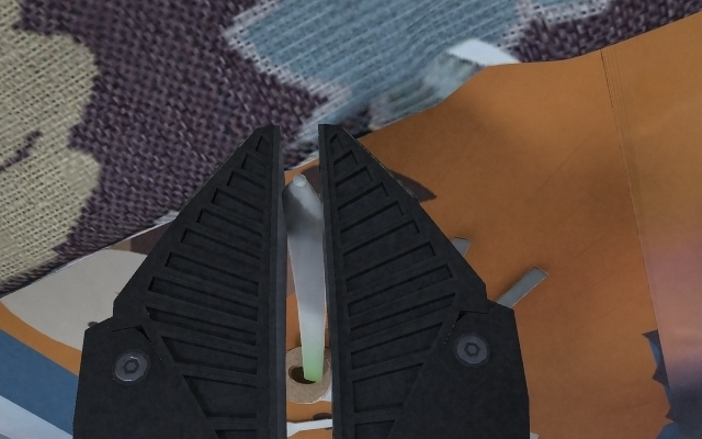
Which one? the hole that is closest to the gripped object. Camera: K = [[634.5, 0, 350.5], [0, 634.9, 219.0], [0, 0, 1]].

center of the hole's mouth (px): [303, 374]
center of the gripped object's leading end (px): [313, 378]
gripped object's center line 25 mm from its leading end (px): [312, 367]
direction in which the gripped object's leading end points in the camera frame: [-0.04, 0.41, 0.91]
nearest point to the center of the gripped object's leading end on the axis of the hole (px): [303, 374]
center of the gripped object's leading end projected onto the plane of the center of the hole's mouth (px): [313, 378]
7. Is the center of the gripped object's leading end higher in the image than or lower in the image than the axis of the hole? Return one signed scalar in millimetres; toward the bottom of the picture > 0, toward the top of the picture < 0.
1.7
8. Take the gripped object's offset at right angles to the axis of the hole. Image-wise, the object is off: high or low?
Low
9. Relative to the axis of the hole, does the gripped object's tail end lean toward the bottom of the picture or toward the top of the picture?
up
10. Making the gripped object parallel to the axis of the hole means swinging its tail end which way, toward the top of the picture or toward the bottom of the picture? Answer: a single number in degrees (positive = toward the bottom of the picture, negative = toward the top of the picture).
8
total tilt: 8 deg
